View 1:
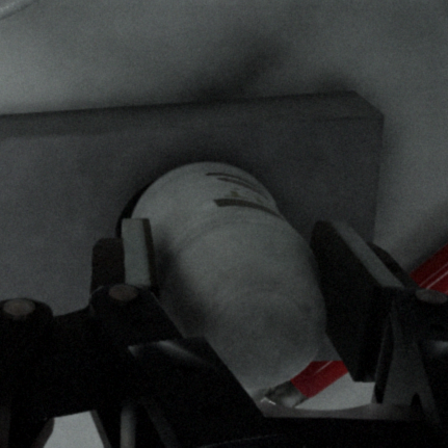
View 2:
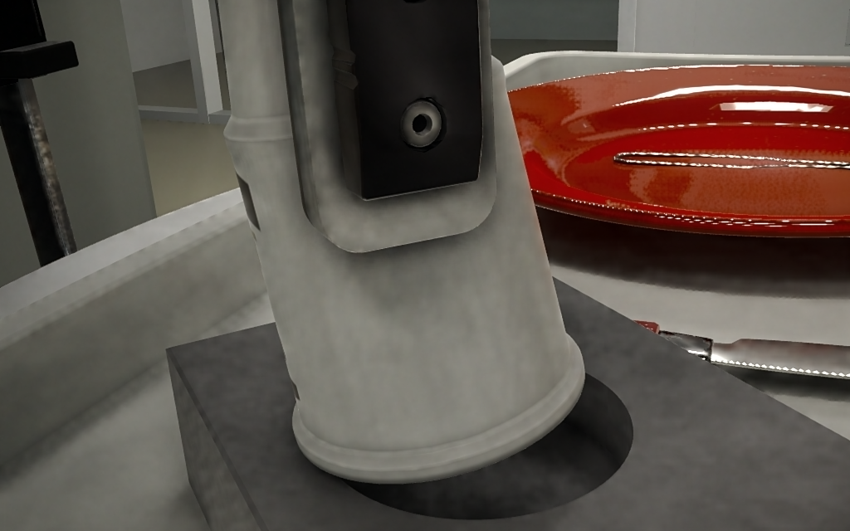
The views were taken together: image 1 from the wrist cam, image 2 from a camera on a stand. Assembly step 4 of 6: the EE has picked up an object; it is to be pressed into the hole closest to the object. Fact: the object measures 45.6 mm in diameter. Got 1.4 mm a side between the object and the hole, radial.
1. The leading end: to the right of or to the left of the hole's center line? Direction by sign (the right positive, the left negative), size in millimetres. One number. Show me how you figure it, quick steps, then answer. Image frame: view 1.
Leading end at (204,237), hole at (192,244)
Gap along the axis ≈ 4.4 mm
Pushed straight in, it lands at (203,230)
Its miss has a component of 12.5 px to the right
Scale that way ≈ 3.3 px/mm
Offset = 12.5 / 3.3 = 3.8 mm
Final answer: 3.8
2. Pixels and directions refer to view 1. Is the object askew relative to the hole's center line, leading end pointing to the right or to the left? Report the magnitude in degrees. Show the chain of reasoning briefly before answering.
Leading end at (204,237)
50 mm back along its center line: (239,296)
If it were straight, that would be at (220,327)
The difference has a component of 23.0 px to the right
At about 4.42 px/mm, that's 23.0 / 4.42 = 5.2 mm
Its tail end leans asin(5.2 / 50) = 6° that way, so its leading end points to the left
Final answer: left, 6°
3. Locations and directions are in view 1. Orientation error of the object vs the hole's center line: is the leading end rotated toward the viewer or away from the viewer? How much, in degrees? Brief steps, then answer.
If it were straight, the object would be seen about 25° from end-on
It's seen about 18° from end-on
Its tail end leans 25 - 18 = 7° toward the viewer, so its leading end points away from the viewer
Final answer: away, 7°
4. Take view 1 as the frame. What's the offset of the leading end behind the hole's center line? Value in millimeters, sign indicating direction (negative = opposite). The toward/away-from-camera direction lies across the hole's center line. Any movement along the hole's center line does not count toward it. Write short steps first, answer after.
View 1: leading end at (204,237), hole at (192,244)
View 2: leading end at (438,395), hole at (474,421)
Let g be the gap along the axis, d the offset away from view 1's camera, and s the offset to the right in view 1
s ≈ 3.8 mm
In view 1 it looks -1.8 mm out along the axis: 0.43 g + 0.9 d - 0.02 s = -1.8
In view 2 it looks 4.1 mm out along the axis: 0.85 g + 0.31 d + 0.43 s = 4.1
Solving: g = 4.4 mm, d = -4.0 mm
Final answer: -4.0
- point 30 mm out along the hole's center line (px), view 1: (199,292)
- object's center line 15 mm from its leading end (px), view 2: (416,309)
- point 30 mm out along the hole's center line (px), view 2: (469,241)
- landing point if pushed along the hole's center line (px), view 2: (439,419)
